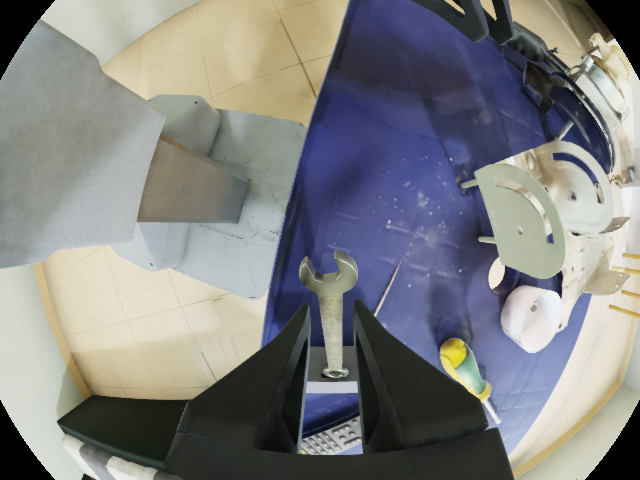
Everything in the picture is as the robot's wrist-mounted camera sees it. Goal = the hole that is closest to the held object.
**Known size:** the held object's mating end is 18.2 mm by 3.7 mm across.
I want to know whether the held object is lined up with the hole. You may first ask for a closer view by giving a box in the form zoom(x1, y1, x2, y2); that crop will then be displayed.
zoom(280, 310, 380, 410)
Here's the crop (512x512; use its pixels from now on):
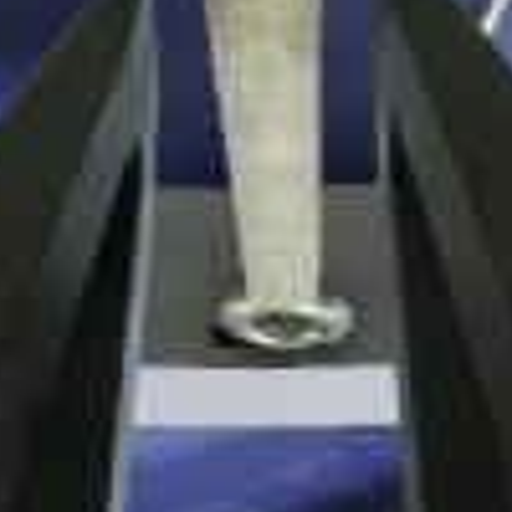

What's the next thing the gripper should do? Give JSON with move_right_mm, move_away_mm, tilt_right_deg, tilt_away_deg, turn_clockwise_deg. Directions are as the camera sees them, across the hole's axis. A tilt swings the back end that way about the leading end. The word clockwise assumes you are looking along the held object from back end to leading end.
{"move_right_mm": -1.9, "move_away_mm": 2.2, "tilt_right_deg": 1, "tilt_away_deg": 10, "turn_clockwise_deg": -2}
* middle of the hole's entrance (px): [273, 334]
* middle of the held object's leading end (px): [286, 338]
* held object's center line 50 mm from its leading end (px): [276, 194]
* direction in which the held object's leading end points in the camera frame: [0.08, 0.78, 0.62]
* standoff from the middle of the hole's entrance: 2.4 mm
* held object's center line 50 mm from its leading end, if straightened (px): [280, 134]
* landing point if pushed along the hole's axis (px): [286, 346]
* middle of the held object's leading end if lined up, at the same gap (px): [273, 327]
